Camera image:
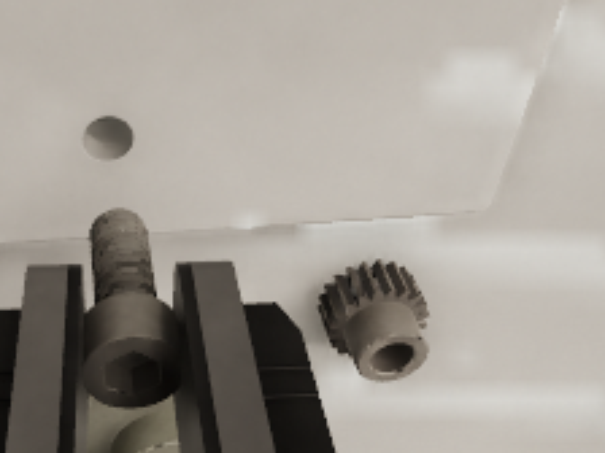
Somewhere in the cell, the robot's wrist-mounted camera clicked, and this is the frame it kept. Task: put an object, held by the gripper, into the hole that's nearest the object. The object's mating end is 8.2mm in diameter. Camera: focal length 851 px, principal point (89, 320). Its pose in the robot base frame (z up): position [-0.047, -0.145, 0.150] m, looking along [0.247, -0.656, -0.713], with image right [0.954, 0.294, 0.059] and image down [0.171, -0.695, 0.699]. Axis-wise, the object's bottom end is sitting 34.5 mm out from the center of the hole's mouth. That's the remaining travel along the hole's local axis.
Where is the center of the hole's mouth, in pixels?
(107, 139)
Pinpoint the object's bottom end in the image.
(118, 231)
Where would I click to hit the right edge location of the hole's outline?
(133, 136)
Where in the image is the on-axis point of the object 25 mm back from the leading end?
(131, 356)
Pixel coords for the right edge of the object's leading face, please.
(147, 228)
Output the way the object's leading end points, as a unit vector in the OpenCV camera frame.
[-0.04, -0.69, 0.73]
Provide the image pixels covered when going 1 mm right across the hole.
5.6
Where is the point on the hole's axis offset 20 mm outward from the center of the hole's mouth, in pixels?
(117, 207)
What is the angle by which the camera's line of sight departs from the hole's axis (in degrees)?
33°
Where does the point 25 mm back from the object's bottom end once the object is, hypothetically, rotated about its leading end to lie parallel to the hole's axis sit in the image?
(135, 358)
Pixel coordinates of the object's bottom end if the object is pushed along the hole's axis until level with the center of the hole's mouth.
(101, 107)
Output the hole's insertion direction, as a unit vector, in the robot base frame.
[0.00, 0.00, -1.00]
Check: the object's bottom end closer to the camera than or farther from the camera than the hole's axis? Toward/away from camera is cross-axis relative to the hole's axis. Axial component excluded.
closer
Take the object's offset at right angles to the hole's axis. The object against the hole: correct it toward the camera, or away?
away
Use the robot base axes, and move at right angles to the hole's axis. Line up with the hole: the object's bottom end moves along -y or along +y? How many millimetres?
-y, 5.9 mm
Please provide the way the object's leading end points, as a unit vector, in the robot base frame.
[0.02, -0.01, -1.00]
